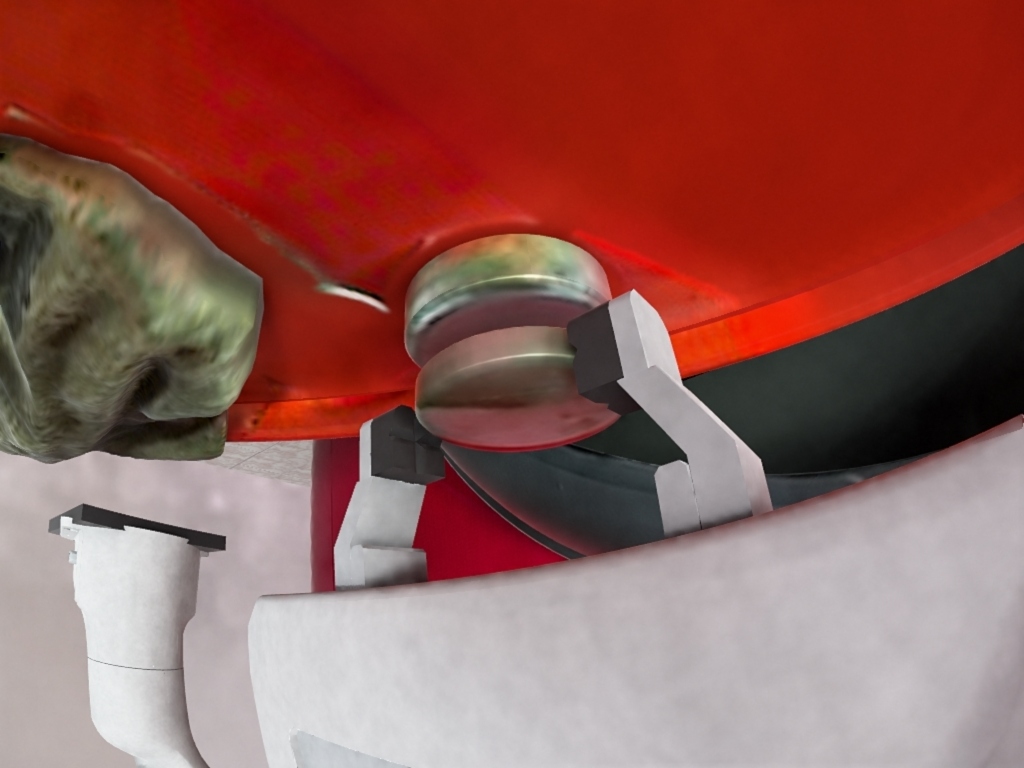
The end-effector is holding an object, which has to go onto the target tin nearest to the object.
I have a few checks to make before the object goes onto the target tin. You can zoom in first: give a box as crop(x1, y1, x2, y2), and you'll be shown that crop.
crop(310, 160, 750, 600)
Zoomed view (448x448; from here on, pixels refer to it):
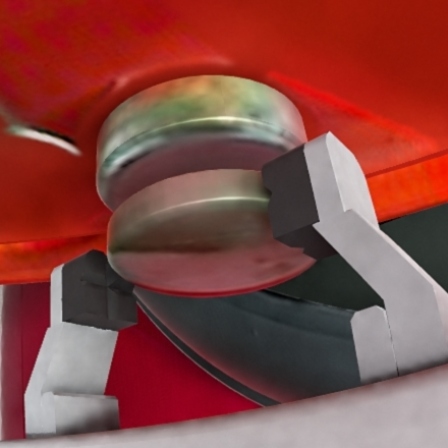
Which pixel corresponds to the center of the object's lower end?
[216, 228]
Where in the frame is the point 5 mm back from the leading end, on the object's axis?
[218, 247]
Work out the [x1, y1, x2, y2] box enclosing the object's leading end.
[107, 166, 323, 272]
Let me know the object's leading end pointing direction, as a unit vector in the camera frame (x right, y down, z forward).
[-0.07, -0.88, 0.47]
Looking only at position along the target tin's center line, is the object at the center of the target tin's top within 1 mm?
no
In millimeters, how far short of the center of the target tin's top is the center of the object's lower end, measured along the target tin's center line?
12.1 mm
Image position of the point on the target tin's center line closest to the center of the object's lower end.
[210, 229]
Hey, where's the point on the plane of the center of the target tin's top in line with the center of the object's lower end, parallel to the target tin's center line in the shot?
[211, 187]
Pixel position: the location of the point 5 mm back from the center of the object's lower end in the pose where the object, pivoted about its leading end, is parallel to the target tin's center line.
[218, 247]
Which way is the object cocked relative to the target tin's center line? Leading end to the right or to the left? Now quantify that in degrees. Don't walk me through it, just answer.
right, 1°
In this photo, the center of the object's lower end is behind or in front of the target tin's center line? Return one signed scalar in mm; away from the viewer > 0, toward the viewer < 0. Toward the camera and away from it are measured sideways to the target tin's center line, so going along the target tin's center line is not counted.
0.0
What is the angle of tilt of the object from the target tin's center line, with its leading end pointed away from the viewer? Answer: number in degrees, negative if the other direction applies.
2
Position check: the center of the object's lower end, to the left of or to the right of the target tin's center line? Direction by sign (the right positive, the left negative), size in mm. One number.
1.4
